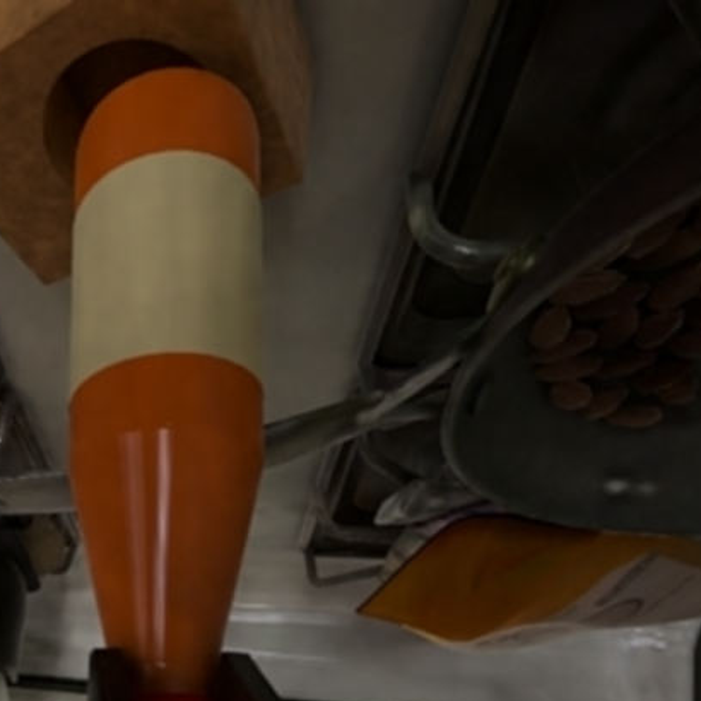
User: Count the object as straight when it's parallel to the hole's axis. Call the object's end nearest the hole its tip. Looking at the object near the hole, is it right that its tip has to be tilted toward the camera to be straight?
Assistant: No
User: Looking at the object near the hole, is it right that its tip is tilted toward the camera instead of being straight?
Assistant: Yes
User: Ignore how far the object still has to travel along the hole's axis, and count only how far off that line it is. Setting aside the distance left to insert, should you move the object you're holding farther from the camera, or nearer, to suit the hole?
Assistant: Farther
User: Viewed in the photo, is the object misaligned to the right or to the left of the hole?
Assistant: Right
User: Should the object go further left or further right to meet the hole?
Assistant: left
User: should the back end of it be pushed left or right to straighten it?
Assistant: left
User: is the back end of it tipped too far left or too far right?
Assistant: right
